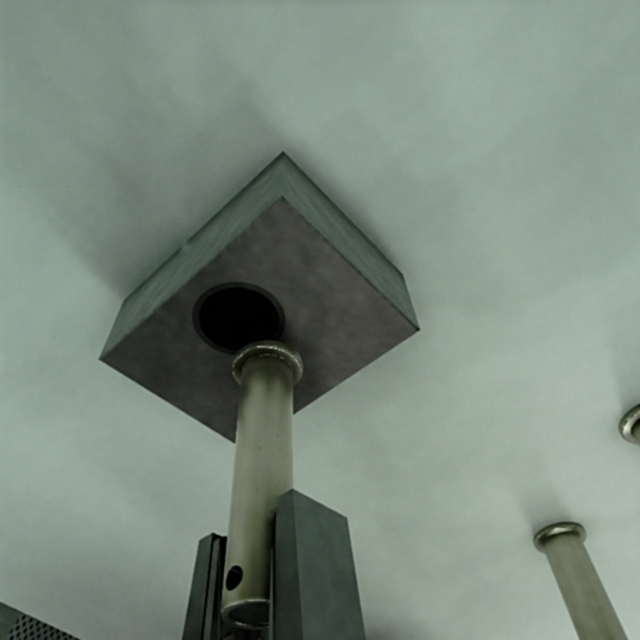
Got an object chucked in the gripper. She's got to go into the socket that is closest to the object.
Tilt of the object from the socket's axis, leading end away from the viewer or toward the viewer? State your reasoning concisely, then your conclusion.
Leading end at (267, 364)
50 mm back along its center line: (260, 544)
If it were straight, that would be at (259, 536)
The difference has a component of 7.8 px away from the viewer
At about 2.77 px/mm, that's 7.8 / 2.77 = 2.8 mm
Its back end leans asin(2.8 / 50) = 3° that way, so its leading end points toward the viewer
Answer: toward

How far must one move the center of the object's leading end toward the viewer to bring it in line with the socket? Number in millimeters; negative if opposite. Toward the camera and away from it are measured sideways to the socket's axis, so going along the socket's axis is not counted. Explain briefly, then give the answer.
Leading end at (267, 364), socket at (239, 320)
Gap along the axis ≈ 8.3 mm
Pushed straight in, it lands at (268, 344)
Its miss has a component of 21.9 px away from the viewer
Scale that way ≈ 2.81 px/mm
Offset = 21.9 / 2.81 = 7.8 mm
Answer: 7.8

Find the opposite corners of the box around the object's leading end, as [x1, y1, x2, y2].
[232, 338, 302, 388]

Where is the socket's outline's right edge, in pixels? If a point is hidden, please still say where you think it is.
(278, 323)

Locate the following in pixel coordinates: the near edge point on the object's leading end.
(270, 338)

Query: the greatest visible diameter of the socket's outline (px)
80

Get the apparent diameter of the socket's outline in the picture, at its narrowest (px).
63

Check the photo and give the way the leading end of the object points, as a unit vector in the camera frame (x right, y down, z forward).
[-0.05, -0.65, 0.76]
